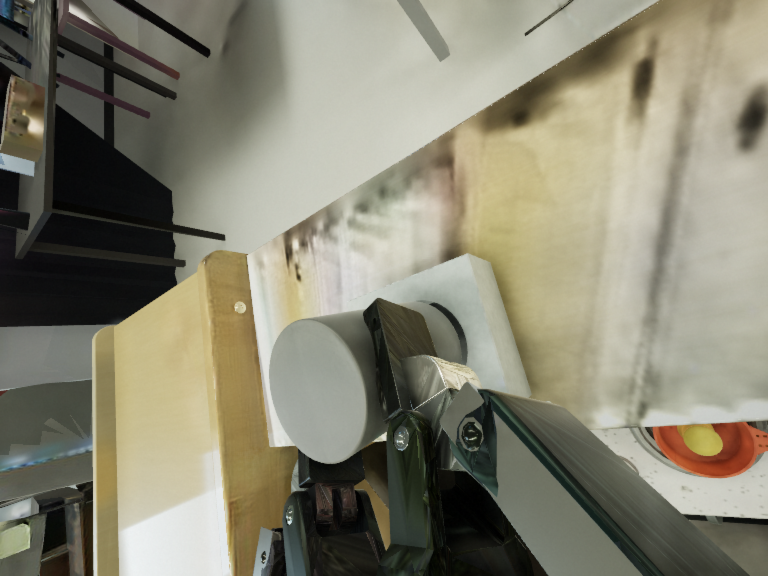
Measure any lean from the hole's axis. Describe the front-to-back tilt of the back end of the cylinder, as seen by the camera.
Leaning away from the camera
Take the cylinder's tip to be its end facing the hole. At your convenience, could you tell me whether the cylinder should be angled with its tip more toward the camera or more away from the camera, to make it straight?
Away
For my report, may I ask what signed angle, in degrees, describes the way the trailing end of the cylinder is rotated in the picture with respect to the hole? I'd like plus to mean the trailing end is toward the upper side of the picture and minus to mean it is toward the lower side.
-6°
